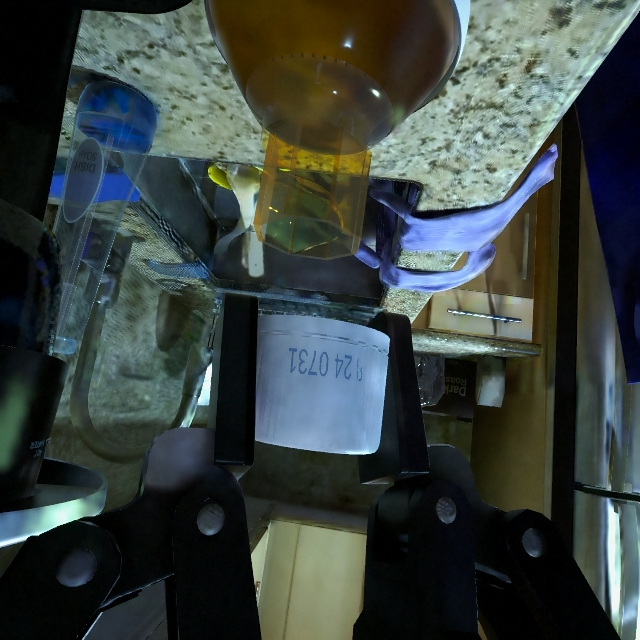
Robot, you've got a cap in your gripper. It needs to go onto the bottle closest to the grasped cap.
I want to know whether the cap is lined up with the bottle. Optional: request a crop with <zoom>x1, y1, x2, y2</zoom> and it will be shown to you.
<zoom>180, 100, 550, 470</zoom>
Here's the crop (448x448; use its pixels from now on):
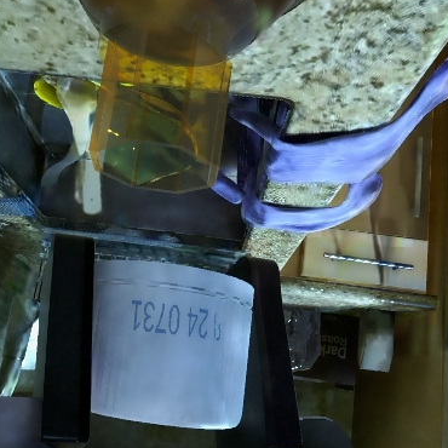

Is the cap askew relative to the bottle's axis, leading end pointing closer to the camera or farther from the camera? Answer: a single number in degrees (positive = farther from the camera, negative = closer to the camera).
-1

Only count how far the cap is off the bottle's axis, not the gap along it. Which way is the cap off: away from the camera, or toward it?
away

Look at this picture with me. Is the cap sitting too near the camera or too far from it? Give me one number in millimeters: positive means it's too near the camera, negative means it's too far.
-1 mm
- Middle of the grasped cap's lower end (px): (171, 279)
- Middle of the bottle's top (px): (154, 169)
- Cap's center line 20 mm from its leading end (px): (156, 389)
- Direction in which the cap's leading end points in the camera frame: [0.13, -0.97, 0.20]
